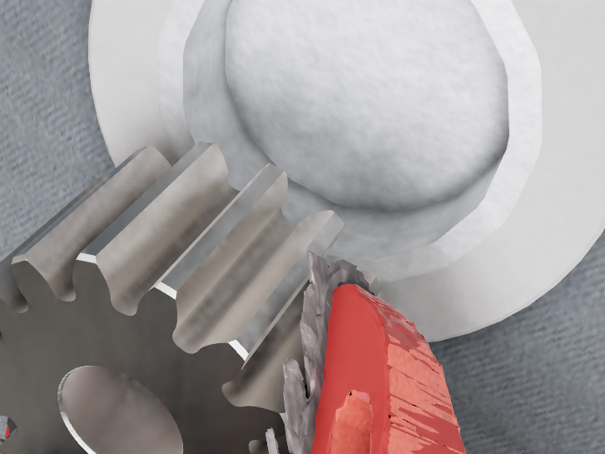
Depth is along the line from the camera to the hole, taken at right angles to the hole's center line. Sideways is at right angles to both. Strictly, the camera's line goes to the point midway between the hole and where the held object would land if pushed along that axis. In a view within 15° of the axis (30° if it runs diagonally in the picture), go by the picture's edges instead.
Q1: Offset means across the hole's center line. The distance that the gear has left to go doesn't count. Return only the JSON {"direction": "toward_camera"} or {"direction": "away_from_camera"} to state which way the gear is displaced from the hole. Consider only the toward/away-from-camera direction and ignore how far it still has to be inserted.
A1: {"direction": "away_from_camera"}
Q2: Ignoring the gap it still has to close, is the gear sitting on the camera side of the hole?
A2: No
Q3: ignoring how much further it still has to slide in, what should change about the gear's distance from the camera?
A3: make it closer
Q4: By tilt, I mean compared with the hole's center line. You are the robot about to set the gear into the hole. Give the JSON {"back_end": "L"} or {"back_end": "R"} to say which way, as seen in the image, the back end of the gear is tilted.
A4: {"back_end": "L"}
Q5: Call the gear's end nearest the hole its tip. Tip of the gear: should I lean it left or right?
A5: Left.
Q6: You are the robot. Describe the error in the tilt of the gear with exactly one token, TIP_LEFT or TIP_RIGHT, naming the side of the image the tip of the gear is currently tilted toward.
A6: TIP_RIGHT
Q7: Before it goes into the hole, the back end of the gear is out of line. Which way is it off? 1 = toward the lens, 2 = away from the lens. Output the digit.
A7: 2
